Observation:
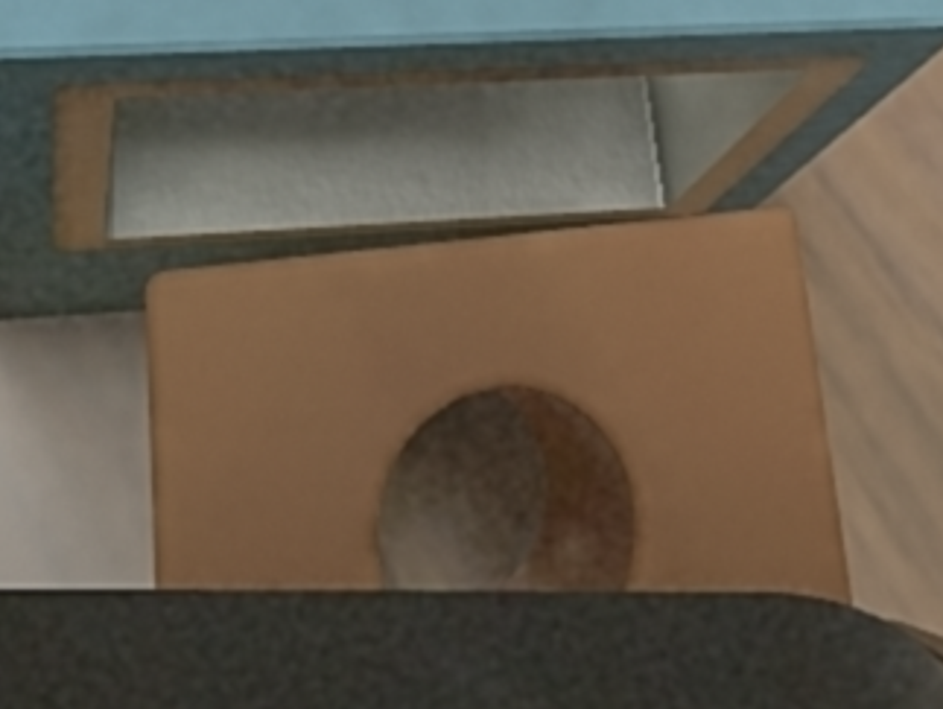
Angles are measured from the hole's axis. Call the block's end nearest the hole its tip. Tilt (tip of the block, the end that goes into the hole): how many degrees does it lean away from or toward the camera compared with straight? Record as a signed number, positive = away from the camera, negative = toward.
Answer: -11°

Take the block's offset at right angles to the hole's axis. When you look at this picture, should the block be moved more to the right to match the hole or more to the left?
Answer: left

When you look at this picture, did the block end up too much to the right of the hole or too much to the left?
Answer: right
